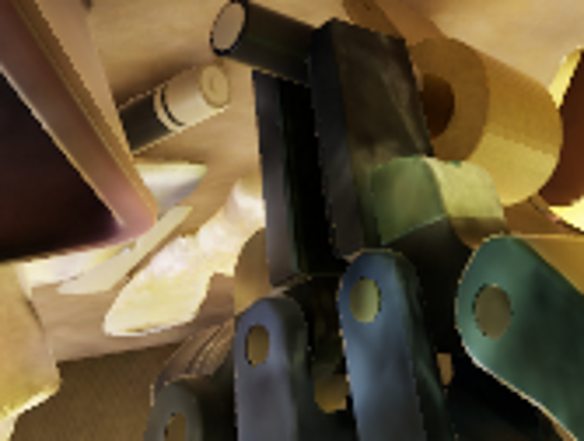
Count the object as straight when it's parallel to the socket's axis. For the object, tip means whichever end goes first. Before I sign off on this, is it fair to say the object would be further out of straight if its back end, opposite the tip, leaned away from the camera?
Yes
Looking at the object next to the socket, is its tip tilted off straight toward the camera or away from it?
Its tip is tilted off toward the camera.
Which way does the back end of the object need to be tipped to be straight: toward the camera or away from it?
The back end needs to be tipped toward the camera.
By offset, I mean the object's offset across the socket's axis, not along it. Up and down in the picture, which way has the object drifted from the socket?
Up
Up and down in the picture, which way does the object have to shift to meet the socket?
Down
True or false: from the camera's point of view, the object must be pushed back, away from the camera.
True
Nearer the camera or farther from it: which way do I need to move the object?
Farther from it.
